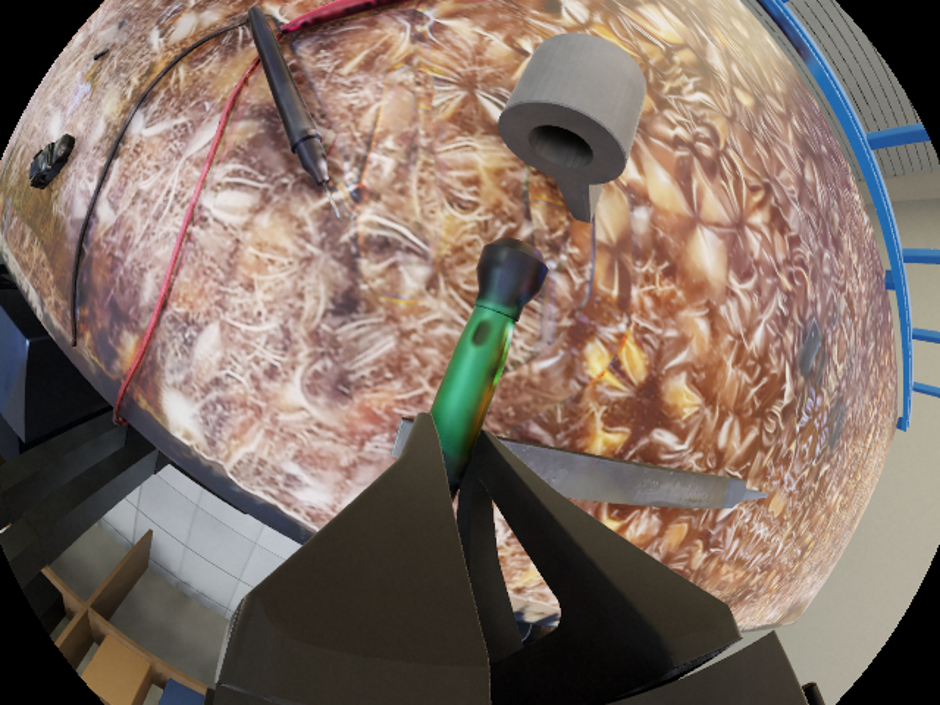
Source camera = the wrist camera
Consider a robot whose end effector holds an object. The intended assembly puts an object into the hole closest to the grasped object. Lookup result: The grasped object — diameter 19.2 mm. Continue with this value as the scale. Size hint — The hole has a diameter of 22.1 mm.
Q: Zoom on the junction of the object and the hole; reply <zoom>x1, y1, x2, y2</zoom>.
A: <zoom>210, 0, 780, 570</zoom>
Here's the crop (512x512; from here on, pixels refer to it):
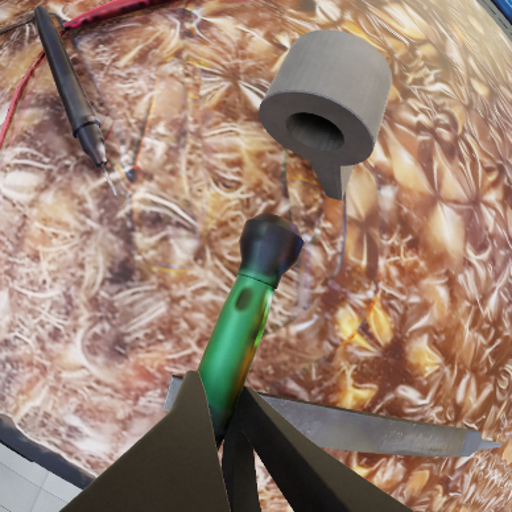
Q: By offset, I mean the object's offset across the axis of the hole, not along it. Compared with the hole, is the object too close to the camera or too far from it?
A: Too close
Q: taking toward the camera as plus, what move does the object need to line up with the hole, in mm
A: -5 mm
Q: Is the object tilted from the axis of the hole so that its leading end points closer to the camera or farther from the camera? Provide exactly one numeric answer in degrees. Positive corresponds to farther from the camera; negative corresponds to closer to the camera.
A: 1
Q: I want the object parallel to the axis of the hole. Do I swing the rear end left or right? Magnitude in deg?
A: 2 degrees left
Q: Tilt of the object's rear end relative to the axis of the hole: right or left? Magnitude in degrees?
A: 2 degrees right
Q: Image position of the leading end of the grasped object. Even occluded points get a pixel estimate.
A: (278, 222)
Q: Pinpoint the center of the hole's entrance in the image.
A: (314, 132)
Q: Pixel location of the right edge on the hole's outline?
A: (343, 145)
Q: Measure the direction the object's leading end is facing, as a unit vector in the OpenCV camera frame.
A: [0.35, -0.94, -0.04]
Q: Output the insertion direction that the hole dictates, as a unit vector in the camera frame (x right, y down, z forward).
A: [0.38, -0.92, -0.05]
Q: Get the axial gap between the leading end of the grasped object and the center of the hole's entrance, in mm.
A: 39
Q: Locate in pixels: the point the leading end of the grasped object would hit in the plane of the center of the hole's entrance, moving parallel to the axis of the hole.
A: (318, 125)
